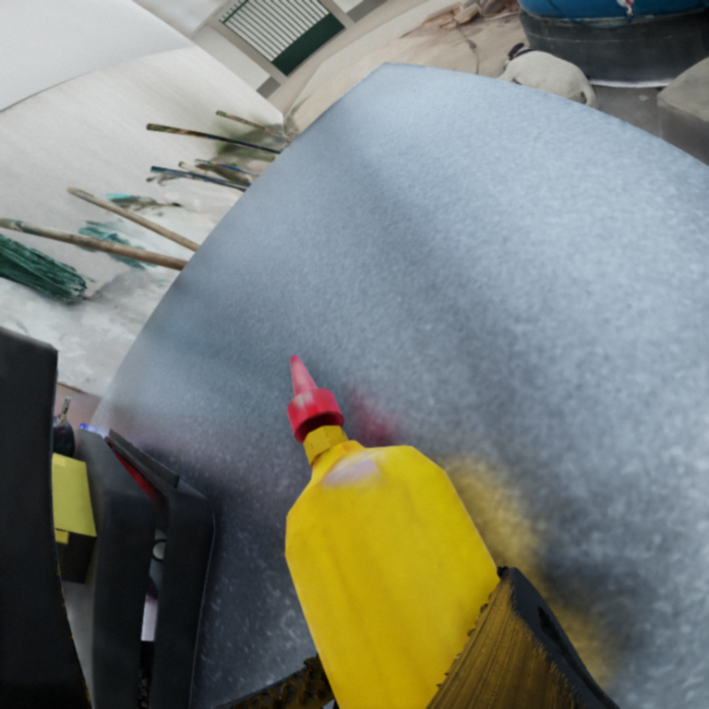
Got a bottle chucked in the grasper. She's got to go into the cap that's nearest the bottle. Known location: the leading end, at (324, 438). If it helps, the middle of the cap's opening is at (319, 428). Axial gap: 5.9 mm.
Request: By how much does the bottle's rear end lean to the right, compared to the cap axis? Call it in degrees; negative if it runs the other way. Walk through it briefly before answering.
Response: Leading end at (324, 438)
50 mm back along its center line: (375, 573)
If it were straight, that would be at (377, 573)
The difference has a component of 2.3 px to the left
At about 3.49 px/mm, that's 2.3 / 3.49 = 0.7 mm
Its rear end leans asin(0.7 / 50) = 1° that way, so its leading end points to the right
=> -1
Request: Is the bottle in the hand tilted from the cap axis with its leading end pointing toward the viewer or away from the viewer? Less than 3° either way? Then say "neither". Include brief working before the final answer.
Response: If it were straight, the bottle would be seen about 59° from end-on
It's seen about 58° from end-on
Its rear end leans 59 - 58 = 1° toward the viewer, so its leading end points away from the viewer
=> neither
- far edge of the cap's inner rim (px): (323, 439)
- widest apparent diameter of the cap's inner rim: 46 px
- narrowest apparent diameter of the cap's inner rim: 25 px
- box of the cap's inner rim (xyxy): [297, 413, 341, 441]
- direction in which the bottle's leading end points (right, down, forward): [-0.33, -0.66, 0.68]
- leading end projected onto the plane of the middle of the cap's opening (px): (319, 424)
